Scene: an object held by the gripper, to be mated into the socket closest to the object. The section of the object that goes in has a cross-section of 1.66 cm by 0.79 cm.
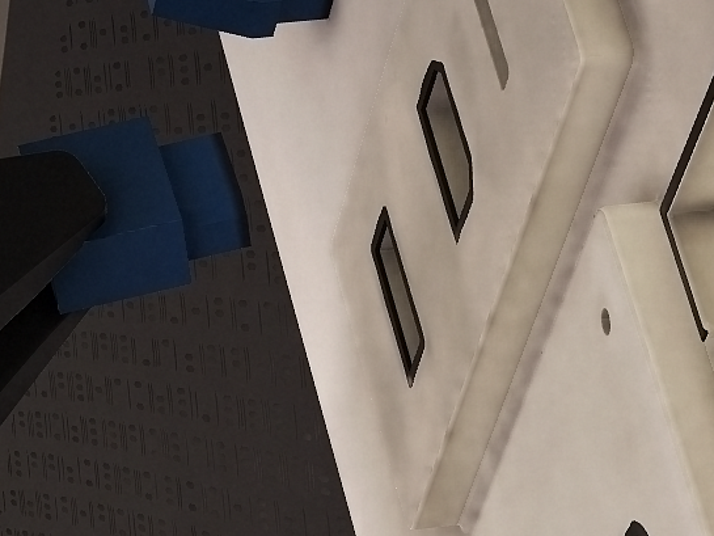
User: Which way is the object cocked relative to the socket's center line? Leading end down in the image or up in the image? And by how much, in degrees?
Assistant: 7 deg up

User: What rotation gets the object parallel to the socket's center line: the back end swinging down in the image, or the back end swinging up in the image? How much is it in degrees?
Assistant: 7 deg up

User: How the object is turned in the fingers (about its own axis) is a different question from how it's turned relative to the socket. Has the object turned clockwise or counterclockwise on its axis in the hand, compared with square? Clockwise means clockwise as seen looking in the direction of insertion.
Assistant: counterclockwise

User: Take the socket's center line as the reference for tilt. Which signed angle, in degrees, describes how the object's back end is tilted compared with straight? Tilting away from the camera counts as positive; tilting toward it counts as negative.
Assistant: +9°

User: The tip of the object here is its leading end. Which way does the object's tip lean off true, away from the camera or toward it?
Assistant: Toward

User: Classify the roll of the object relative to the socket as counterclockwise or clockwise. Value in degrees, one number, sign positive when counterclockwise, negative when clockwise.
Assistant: 15

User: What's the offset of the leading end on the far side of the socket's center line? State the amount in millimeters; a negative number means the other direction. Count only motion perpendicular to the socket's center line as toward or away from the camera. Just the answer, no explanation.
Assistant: 2.8

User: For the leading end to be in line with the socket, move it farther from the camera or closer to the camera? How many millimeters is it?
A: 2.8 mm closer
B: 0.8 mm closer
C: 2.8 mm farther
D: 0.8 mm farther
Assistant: A
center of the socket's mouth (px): (446, 143)
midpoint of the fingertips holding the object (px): (96, 221)
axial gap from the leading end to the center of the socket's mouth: 29.1 mm
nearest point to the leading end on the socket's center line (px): (237, 164)
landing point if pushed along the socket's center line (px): (442, 163)
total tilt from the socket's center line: 12 deg
